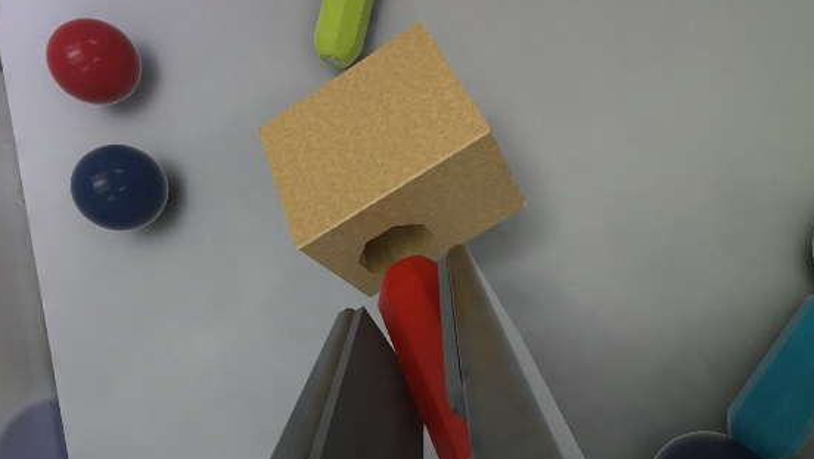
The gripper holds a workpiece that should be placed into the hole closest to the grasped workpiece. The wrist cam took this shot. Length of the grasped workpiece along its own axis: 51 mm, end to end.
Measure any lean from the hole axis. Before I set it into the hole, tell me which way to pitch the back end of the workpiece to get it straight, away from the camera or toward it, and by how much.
Toward the camera by 4°
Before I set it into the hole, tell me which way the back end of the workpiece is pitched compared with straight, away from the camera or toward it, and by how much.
Away from the camera by 4°
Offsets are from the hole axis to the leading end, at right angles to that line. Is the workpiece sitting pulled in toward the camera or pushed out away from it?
Pulled in toward the camera, 3.9 mm.
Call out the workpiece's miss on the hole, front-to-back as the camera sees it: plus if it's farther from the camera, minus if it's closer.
-3.9 mm
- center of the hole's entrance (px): (396, 249)
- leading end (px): (405, 268)
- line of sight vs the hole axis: 58°
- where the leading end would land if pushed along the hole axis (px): (393, 241)
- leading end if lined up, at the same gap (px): (408, 276)
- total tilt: 4°
